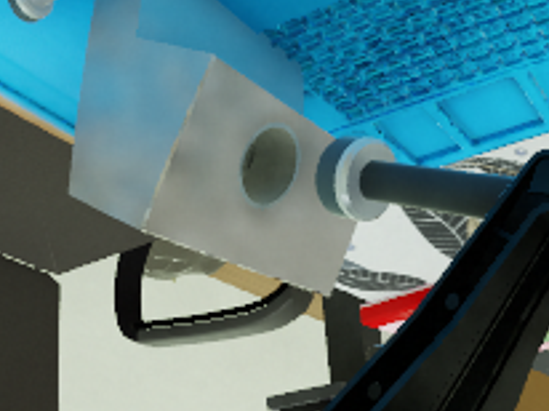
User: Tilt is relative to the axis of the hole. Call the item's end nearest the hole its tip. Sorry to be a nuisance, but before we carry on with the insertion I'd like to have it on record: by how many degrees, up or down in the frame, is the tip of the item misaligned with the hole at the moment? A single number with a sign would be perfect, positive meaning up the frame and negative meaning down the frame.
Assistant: -6°

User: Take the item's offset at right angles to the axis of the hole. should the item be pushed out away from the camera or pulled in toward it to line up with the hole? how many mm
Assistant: pushed out away from the camera, 4.1 mm

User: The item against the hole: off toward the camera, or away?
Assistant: toward the camera

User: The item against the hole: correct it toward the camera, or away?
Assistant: away

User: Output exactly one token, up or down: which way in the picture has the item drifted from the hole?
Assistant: up

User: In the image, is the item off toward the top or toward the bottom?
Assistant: Top

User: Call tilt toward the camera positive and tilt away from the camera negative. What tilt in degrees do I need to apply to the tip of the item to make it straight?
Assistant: +9°

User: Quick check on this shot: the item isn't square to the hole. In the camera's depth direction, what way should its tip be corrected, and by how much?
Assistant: Toward the camera, 9°

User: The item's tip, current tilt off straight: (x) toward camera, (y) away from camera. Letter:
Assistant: y
